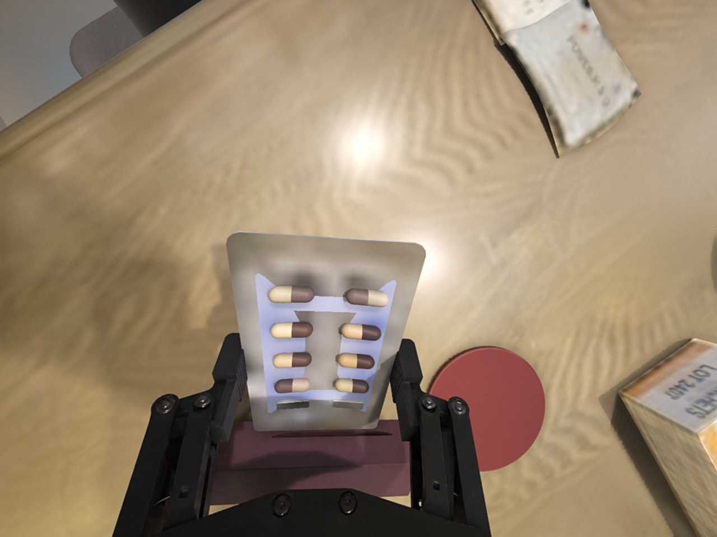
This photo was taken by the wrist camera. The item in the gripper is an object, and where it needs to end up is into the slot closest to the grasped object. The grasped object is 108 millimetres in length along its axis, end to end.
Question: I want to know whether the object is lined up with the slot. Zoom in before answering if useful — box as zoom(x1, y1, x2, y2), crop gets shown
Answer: zoom(180, 150, 490, 460)
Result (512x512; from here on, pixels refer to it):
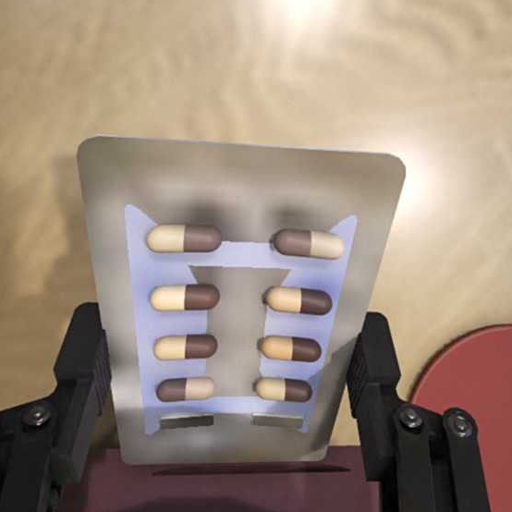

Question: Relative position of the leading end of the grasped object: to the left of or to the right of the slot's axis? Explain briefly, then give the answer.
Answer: Leading end at (225, 462), slot at (254, 469)
Gap along the axis ≈ 3.1 mm
Pushed straight in, it lands at (225, 468)
Its miss has a component of 28.5 px to the left
Scale that way ≈ 3.31 px/mm
Offset = 28.5 / 3.31 = 8.6 mm
Answer: Left

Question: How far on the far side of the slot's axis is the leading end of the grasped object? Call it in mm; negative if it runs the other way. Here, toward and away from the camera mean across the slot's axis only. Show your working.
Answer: Leading end at (225, 462), slot at (254, 469)
Gap along the axis ≈ 3.1 mm
Pushed straight in, it lands at (225, 468)
Its miss has a component of 1.4 px nearer to the camera
Scale that way ≈ 3.29 px/mm
Offset = 1.4 / 3.29 = 0.4 mm
Answer: -0.4

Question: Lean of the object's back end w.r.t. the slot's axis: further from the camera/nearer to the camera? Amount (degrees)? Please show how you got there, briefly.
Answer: Leading end at (225, 462)
50 mm back along its center line: (234, 356)
If it were straight, that would be at (235, 346)
The difference has a component of 9.1 px nearer to the camera
At about 3.26 px/mm, that's 9.1 / 3.26 = 2.8 mm
Its back end leans asin(2.8 / 50) = 3° that way, so its leading end points further from the camera
Answer: 3° nearer
